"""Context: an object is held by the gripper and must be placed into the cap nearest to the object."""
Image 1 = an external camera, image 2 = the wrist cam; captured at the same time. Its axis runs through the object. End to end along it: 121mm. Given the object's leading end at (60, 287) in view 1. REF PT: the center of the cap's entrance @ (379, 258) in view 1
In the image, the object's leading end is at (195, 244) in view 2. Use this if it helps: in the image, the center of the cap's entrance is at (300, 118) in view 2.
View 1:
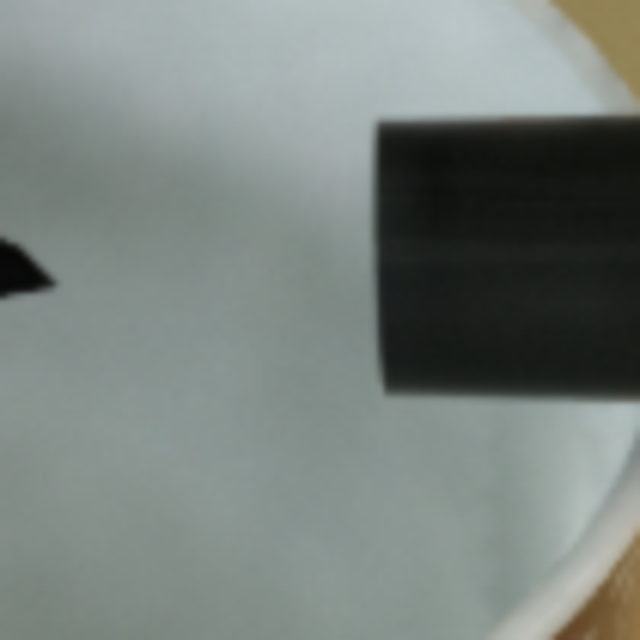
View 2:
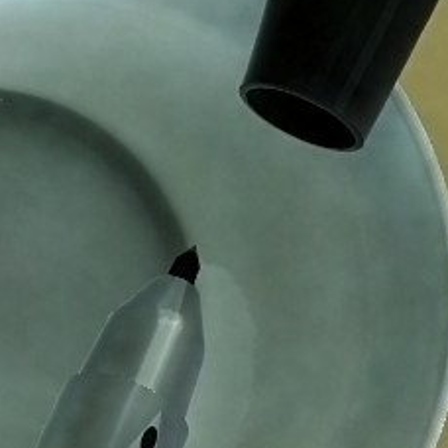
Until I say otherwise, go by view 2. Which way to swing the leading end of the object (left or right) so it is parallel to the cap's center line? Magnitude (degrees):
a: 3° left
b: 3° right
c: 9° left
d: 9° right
b
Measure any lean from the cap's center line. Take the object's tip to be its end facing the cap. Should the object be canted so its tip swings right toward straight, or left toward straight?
Right
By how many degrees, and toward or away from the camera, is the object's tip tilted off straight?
22 degrees, away from the camera.
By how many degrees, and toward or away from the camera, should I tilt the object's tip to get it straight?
22 degrees, toward the camera.
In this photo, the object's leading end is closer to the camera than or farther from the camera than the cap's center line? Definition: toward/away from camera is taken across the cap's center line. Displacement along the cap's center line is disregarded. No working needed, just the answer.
farther
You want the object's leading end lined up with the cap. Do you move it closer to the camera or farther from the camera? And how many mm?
closer, 3 mm
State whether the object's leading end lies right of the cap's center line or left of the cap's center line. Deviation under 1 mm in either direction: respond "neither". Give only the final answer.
left
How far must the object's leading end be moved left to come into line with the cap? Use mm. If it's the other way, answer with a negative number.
-5
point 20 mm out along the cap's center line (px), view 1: (24, 265)
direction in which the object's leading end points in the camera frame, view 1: [0.91, 0.30, 0.30]
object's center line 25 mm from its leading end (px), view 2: (122, 418)
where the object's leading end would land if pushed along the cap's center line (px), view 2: (262, 110)
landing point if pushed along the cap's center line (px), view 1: (382, 281)
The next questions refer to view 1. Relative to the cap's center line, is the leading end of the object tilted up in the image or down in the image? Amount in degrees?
down, 18°
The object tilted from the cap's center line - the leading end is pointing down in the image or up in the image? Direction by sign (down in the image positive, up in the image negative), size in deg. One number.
+18
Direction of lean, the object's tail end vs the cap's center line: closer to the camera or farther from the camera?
closer
